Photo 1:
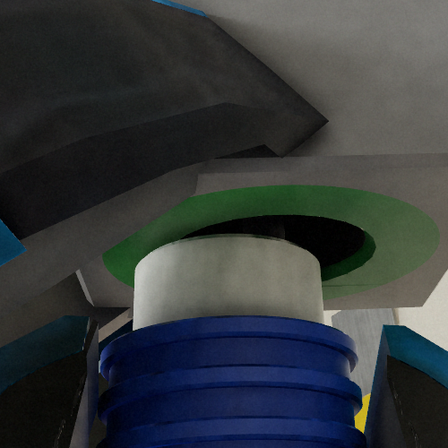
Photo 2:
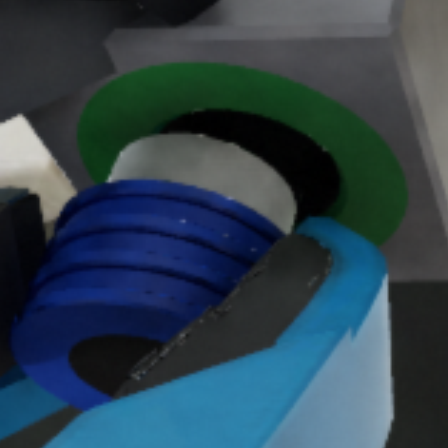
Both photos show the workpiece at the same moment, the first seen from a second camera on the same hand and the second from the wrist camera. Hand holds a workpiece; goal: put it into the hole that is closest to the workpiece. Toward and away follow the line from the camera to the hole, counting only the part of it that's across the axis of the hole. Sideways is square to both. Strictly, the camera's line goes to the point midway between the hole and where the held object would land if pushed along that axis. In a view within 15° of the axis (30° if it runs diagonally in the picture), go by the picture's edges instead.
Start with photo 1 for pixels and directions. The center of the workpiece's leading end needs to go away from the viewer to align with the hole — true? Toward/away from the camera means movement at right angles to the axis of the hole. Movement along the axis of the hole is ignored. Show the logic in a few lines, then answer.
Photo 1: leading end at (227, 267), hole at (270, 254)
Photo 2: leading end at (207, 189), hole at (246, 176)
Let g be the gap along the axis, d the offset away from photo 1's camera, and s the offset to the right in photo 1
s ≈ -7.5 mm
In photo 1 it looks 1.6 mm out along the axis: 0.94 g + 0.34 d + 0.01 s = 1.6
In photo 2 it looks -5.8 mm across the axis (right is positive): 0.5 d + 0.87 s = -5.8
Solving: g = 1.3 mm, d = 1.5 mm
So: no

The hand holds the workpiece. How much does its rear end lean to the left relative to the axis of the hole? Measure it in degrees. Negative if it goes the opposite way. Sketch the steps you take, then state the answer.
Leading end at (227, 267)
20 mm back along its center line: (230, 384)
If it were straight, that would be at (233, 384)
The difference has a component of 2.8 px to the left
At about 6.16 px/mm, that's 2.8 / 6.16 = 0.5 mm
Its rear end leans asin(0.5 / 20) = 1° that way, so its leading end points to the right
So: 1

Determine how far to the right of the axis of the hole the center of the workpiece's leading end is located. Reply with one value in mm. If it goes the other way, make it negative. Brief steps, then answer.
Leading end at (227, 267), hole at (270, 254)
Gap along the axis ≈ 1.3 mm
Pushed straight in, it lands at (227, 260)
Its miss has a component of 43.2 px to the left
Scale that way ≈ 5.74 px/mm
Offset = 43.2 / 5.74 = 7.5 mm
So: -7.5

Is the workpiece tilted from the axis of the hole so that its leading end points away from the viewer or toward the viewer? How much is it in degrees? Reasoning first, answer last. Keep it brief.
Leading end at (227, 267)
20 mm back along its center line: (230, 384)
If it were straight, that would be at (233, 384)
The difference has a component of 0.5 px toward the viewer
At about 1.37 px/mm, that's 0.5 / 1.37 = 0.4 mm
Its rear end leans asin(0.4 / 20) = 1° that way, so its leading end points away from the viewer
So: away, 1°
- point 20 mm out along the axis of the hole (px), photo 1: (278, 371)
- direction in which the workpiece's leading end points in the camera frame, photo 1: [-0.04, -0.86, 0.52]
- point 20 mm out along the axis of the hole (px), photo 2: (222, 267)
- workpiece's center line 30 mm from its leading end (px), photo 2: (162, 327)
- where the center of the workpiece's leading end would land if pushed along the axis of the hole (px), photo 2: (209, 183)

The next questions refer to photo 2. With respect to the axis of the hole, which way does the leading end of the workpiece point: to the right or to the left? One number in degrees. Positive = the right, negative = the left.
2

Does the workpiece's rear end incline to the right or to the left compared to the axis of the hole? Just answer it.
left
